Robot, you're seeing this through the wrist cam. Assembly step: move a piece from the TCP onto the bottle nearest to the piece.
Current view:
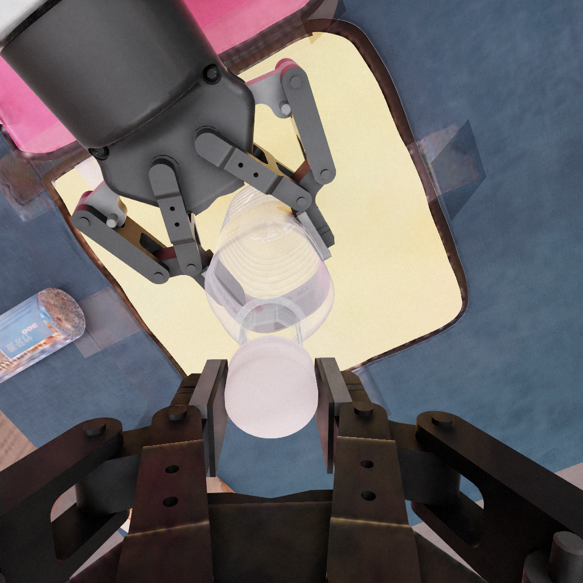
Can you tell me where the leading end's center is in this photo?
[271, 374]
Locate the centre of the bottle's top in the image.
[271, 347]
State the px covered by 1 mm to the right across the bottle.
2.5
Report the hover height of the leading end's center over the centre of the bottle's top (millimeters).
16 mm
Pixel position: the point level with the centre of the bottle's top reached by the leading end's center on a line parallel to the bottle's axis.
[271, 351]
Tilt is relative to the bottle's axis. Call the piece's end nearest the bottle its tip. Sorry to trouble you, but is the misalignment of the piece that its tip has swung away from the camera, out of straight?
Yes
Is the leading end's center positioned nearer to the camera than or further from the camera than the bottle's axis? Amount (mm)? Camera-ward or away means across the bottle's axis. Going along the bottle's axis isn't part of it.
Further, 2 mm
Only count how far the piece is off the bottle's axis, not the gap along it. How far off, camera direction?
2 mm too far from the camera.
